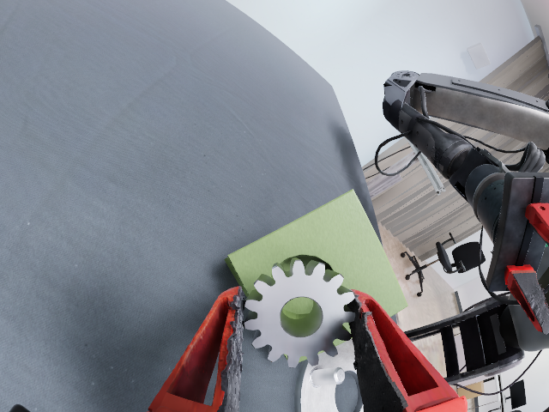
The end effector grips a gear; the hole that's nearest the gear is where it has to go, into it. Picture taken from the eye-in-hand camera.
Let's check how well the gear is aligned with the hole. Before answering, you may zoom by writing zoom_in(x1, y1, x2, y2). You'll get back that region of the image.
zoom_in(240, 200, 420, 380)
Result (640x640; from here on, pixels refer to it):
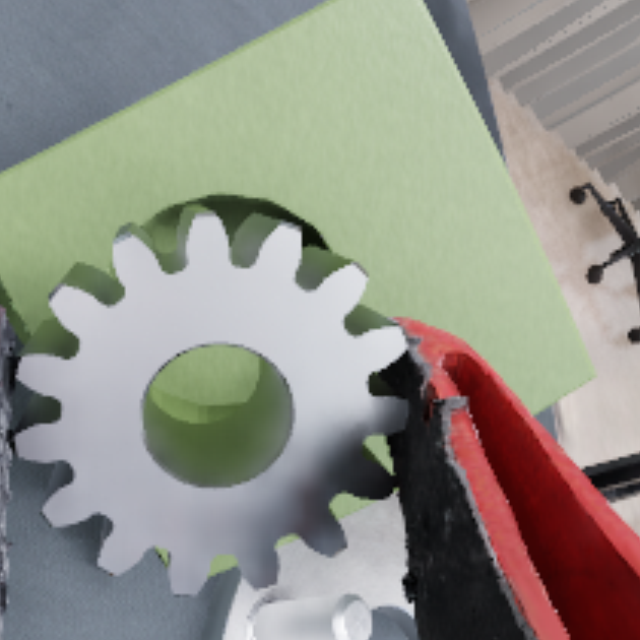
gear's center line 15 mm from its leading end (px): (209, 393)
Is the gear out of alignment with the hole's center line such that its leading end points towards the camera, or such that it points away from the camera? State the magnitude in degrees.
7° away
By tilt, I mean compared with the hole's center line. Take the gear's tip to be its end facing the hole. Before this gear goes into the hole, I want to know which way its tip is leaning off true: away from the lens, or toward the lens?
Away from the lens
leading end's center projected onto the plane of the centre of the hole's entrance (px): (201, 297)
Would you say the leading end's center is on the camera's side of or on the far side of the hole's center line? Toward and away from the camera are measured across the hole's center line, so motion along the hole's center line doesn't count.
camera's side
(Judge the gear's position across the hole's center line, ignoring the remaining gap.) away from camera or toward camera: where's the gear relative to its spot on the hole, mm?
toward camera, 4.2 mm
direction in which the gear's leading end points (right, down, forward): [0.02, 0.18, 0.98]
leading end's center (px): (201, 367)
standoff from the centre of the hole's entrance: 36.3 mm
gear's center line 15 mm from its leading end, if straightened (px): (201, 409)
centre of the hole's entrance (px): (224, 319)
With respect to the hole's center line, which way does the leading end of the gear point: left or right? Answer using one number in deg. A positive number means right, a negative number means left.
-4
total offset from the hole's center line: 5.6 mm
